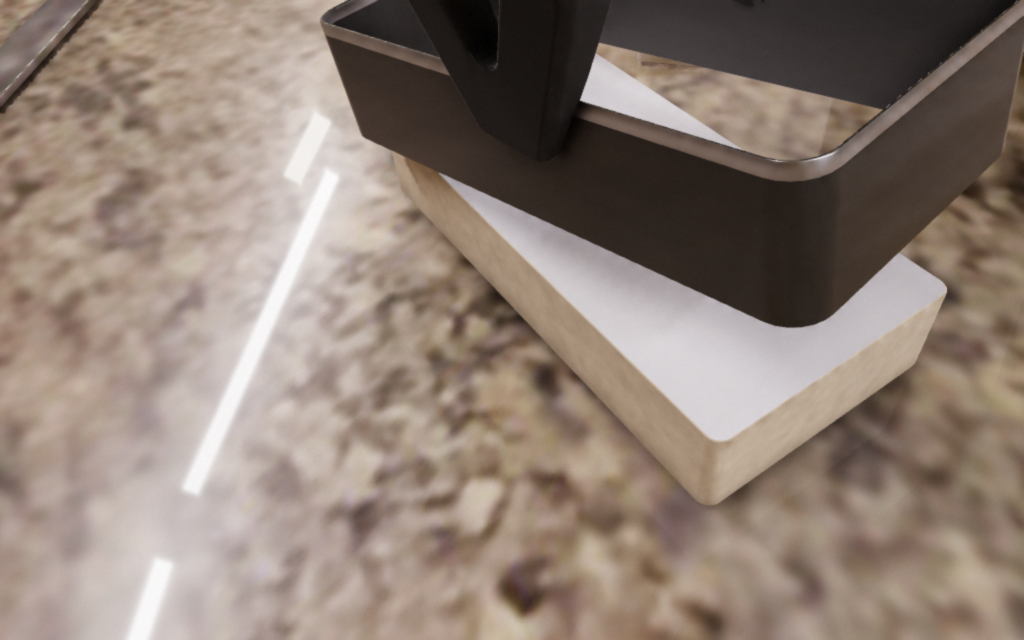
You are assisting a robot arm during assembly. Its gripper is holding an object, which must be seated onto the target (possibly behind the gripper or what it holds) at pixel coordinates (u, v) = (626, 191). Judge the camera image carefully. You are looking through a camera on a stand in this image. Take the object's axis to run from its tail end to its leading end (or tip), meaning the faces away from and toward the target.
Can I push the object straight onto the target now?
No. Swing the object's tail end 8.0° to the right and 6.5° toward the viewer, pivoting on its leading end. Roll it 9.1° clockwise, as seen from its tail end. Then guide it straight on.
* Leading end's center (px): (629, 135)
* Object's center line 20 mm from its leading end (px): (614, 23)
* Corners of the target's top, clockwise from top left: (378, 117), (572, 34), (958, 289), (716, 452)
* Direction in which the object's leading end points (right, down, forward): [0.21, 0.74, 0.64]
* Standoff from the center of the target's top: 12.4 mm
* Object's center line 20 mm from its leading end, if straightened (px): (632, 28)
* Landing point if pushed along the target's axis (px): (627, 191)
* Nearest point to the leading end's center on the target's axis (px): (627, 135)
